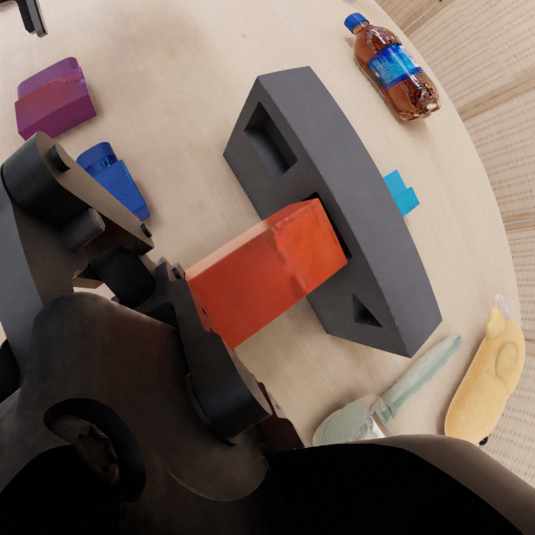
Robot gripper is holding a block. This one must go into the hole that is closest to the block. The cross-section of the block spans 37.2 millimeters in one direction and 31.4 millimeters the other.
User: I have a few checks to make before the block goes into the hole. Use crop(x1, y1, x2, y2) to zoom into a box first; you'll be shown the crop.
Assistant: crop(180, 120, 450, 390)
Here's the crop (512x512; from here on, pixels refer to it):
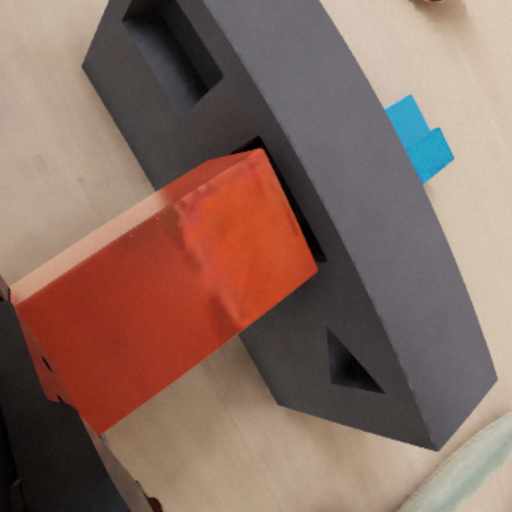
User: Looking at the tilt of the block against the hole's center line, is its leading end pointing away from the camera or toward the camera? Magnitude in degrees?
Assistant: 3° toward
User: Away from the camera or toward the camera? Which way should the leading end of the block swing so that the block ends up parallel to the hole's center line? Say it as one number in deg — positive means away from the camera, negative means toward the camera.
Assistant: 3
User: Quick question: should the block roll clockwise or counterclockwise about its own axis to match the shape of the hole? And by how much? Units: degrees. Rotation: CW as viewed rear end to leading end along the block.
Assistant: 9° counterclockwise
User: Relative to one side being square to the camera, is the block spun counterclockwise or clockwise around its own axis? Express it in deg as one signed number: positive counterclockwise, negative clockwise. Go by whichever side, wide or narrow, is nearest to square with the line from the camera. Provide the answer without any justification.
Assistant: -17
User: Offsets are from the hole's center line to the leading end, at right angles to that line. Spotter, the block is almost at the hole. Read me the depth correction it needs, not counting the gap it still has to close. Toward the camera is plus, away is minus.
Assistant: -2.6 mm
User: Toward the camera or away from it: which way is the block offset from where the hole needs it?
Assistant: Toward
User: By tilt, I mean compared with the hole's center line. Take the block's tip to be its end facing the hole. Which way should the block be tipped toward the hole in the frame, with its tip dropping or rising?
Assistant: dropping
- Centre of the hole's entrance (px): (264, 209)
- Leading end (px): (262, 210)
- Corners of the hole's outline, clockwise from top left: (209, 166), (259, 134), (328, 261), (268, 270)
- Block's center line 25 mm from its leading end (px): (194, 257)
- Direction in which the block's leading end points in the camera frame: [0.80, -0.55, 0.25]
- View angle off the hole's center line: 59°
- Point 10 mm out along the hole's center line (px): (239, 225)
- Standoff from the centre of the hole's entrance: 2.3 mm
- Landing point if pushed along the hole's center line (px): (268, 206)
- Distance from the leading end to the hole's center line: 2.6 mm
